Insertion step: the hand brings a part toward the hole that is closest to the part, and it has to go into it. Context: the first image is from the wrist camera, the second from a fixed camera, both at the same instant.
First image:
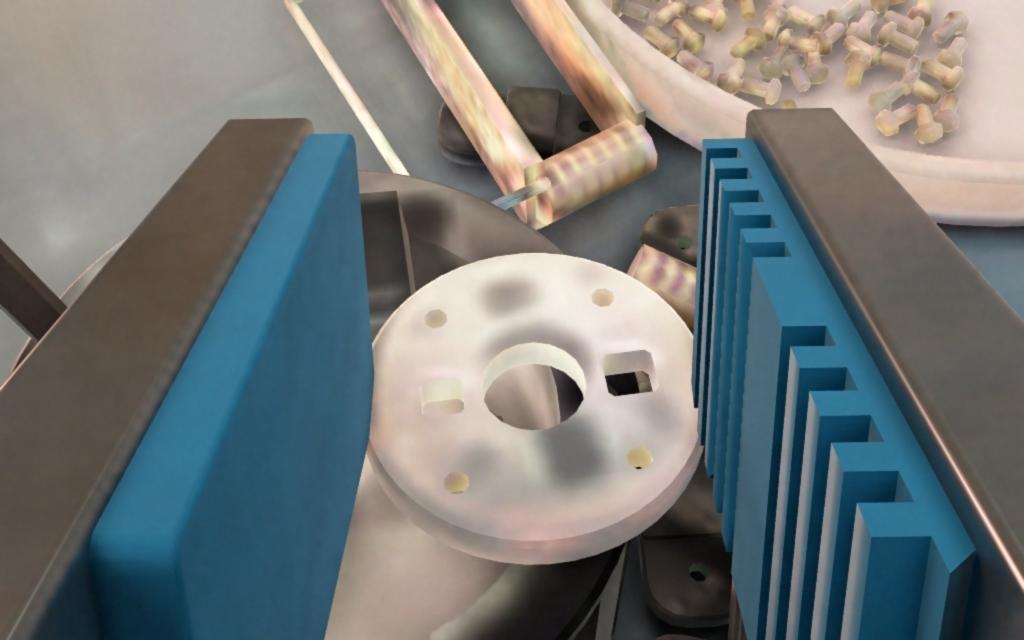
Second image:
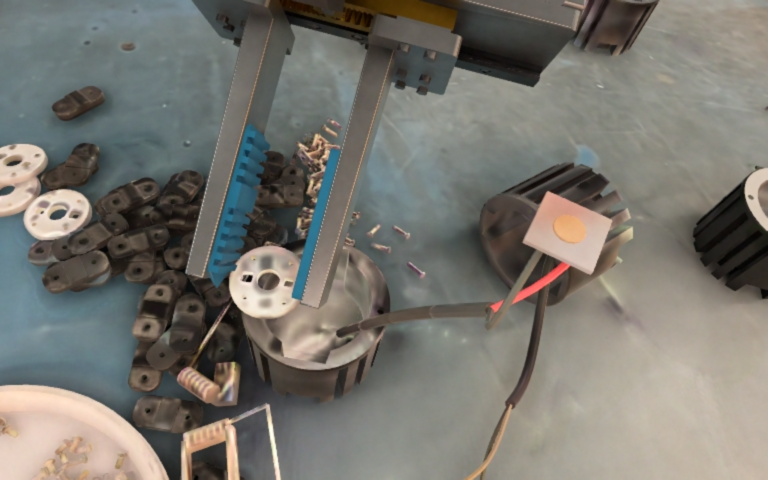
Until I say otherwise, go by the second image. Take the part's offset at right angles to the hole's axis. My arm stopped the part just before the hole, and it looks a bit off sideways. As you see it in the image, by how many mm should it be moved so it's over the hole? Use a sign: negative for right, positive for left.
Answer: -15.9 mm
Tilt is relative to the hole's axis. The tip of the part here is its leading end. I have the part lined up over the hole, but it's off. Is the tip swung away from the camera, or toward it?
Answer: Away from the camera.
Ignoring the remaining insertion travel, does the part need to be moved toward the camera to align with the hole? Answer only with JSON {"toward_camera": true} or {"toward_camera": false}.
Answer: {"toward_camera": true}
